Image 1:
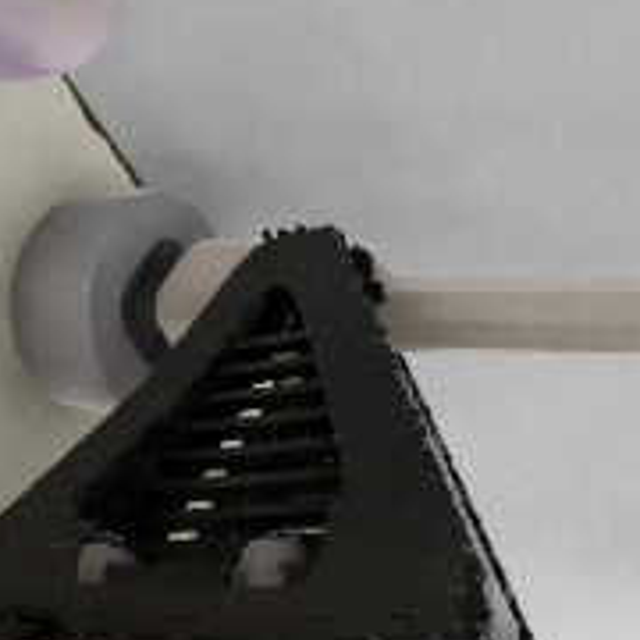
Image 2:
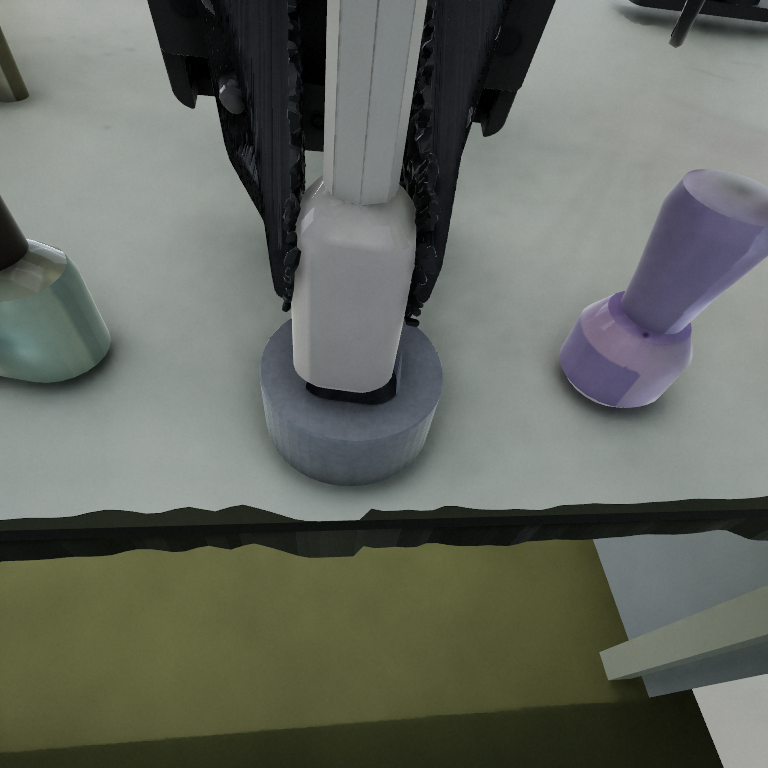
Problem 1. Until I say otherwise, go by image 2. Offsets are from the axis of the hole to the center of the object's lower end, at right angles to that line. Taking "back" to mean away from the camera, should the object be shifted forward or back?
back
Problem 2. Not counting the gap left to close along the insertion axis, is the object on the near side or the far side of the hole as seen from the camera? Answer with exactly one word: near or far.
near
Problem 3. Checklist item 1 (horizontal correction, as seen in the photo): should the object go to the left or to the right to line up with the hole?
Right
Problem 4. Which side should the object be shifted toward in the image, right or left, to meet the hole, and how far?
Right, 2 mm
